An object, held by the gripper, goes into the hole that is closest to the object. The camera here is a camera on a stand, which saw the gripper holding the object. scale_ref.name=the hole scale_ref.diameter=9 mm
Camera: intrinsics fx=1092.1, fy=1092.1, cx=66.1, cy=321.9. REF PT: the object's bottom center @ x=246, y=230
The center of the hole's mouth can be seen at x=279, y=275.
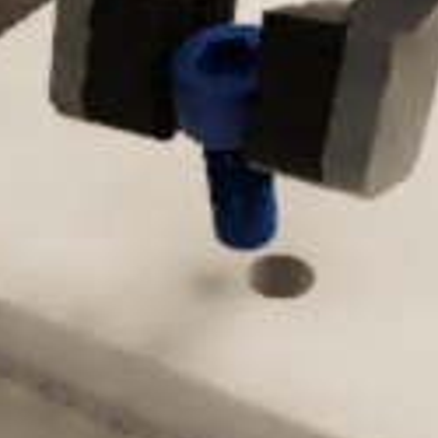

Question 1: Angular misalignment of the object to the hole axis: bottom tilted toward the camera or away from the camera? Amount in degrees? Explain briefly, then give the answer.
If it were straight, the object would be seen about 53° from end-on
It's seen about 43° from end-on
Its top leans 53 - 43 = 10° toward the camera, so its bottom points away from the camera
So: away, 10 degrees

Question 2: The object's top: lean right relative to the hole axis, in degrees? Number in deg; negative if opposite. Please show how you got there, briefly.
Bottom at x=246, y=230
20 mm back along its center line: x=233, y=115
If it were straight, that would be at x=252, y=96
The difference has a component of 17.4 px left
At about 8.58 px/mm, that's 17.4 / 8.58 = 2.0 mm
Its top leans asin(2.0 / 20) = 6° that way, so its bottom points right
So: -6

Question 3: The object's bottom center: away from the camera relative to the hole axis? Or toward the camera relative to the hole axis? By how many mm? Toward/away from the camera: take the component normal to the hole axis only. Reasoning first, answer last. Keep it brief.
Bottom at x=246, y=230, hole at x=279, y=275
Gap along the axis ≈ 5.5 mm
Pushed straight in, it lands at x=245, y=263
Its miss has a component of 11.1 px away from the camera
Scale that way ≈ 4.78 px/mm
Offset = 11.1 / 4.78 = 2.3 mm
So: away, 2.3 mm
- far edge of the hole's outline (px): x=280, y=254
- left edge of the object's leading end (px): x=214, y=231
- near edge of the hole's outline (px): x=278, y=298
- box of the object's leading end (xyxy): [215, 207, 278, 253]
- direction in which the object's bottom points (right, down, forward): [0.20, 0.61, 0.77]
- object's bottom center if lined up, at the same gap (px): x=281, y=242
